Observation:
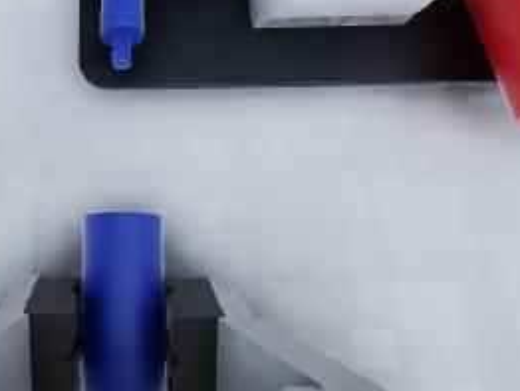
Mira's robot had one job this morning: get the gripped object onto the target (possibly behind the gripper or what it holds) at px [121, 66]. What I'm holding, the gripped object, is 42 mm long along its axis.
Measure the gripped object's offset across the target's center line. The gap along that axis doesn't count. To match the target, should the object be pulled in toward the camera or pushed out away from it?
Pulled in
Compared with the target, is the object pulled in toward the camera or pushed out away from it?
Pushed out
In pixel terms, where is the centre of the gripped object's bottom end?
(122, 217)
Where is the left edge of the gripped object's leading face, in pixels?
(82, 217)
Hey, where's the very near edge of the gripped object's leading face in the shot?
(122, 212)
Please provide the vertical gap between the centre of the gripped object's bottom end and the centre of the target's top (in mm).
36
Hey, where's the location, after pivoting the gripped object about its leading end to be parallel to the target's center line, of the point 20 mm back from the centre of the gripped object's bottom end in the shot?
(123, 308)
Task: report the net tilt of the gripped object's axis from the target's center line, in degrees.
0
